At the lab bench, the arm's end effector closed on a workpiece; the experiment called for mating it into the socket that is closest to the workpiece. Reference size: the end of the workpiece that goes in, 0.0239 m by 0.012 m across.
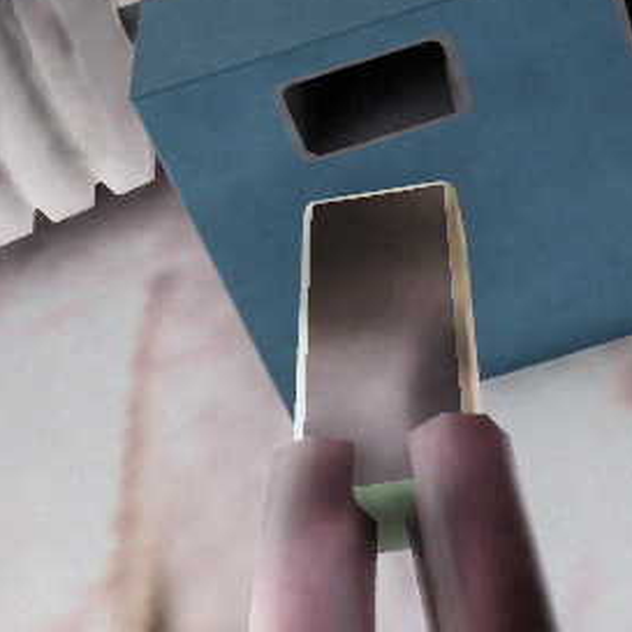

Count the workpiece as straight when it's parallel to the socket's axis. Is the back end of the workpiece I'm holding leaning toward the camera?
No.
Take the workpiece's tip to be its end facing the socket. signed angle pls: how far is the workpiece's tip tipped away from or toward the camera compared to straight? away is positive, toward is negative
-2.3°
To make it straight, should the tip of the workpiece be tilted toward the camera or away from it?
The tip should be tilted 2.3° away from the camera.
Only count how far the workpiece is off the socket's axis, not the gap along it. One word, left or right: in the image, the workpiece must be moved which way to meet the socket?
right
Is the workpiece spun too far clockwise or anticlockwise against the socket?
clockwise
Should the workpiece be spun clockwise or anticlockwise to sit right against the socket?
anticlockwise
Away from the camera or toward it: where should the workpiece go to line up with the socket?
Toward it
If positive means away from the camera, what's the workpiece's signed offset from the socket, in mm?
+1 mm
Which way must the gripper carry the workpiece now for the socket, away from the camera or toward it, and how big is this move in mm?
Toward the camera, 1 mm.
